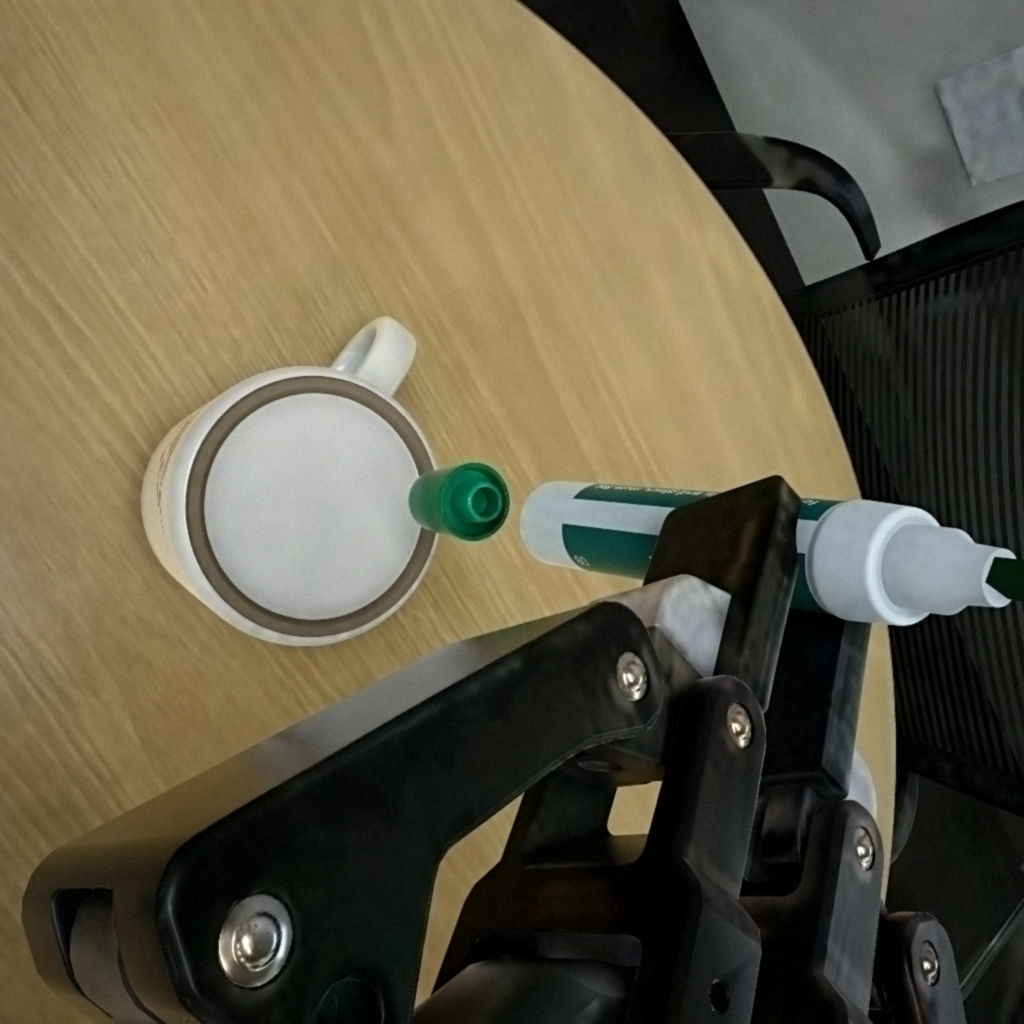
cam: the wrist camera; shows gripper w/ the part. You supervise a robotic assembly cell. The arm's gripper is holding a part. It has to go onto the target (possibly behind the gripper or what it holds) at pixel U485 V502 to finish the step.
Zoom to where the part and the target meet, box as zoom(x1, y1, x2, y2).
zoom(410, 400, 620, 610)
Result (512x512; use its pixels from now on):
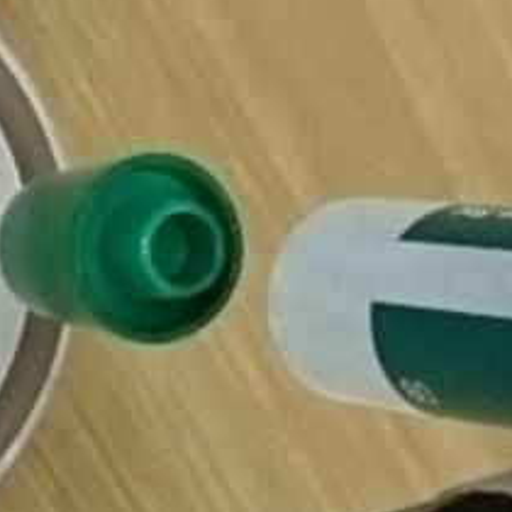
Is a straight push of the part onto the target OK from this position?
No. Shift the part 0.0038 m up in the image and 0.0062 m toward the camera. Then guide it straight on.
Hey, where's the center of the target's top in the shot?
(184, 249)
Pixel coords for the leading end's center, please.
(353, 299)
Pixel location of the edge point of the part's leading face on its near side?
(263, 294)
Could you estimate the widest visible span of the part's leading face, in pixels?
204 px
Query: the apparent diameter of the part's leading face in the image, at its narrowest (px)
174 px
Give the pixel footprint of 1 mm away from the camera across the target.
9.2
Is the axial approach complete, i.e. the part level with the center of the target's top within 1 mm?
No
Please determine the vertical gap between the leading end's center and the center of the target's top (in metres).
0.0212 m
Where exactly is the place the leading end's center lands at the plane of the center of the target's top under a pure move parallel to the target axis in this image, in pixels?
(238, 291)
